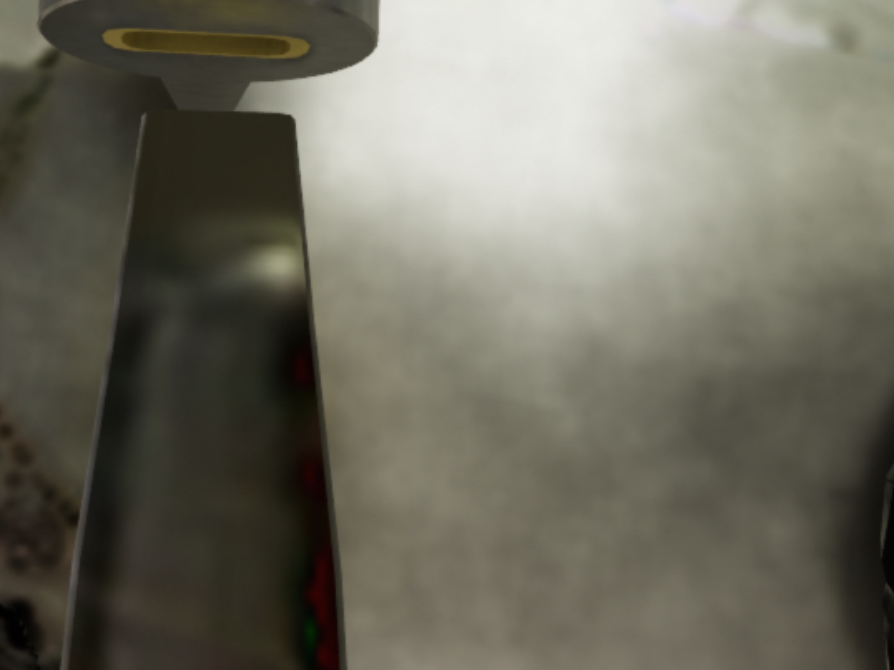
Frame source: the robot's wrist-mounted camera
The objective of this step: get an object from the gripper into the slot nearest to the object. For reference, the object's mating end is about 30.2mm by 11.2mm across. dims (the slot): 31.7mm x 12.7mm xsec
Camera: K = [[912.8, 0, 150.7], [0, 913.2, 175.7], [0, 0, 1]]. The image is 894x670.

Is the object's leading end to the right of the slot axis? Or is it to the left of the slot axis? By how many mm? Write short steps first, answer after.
Leading end at (218,120), slot at (205,43)
Gap along the axis ≈ 15.0 mm
Pushed straight in, it lands at (222,40)
Its miss has a component of 17.4 px right
Scale that way ≈ 5.38 px/mm
Offset = 17.4 / 5.38 = 3.2 mm
Final answer: 3.2 mm right
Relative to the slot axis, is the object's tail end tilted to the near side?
yes
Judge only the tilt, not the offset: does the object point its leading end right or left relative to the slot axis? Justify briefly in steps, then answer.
Leading end at (218,120)
50 mm back along its center line: (210,402)
If it were straight, that would be at (201,400)
The difference has a component of 8.9 px right
At about 5.84 px/mm, that's 8.9 / 5.84 = 1.5 mm
Its tail end leans asin(1.5 / 50) = 2° that way, so its leading end points left
Final answer: left
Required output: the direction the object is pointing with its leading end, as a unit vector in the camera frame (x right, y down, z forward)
[0.05, -0.96, 0.27]
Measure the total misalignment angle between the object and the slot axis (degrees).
9
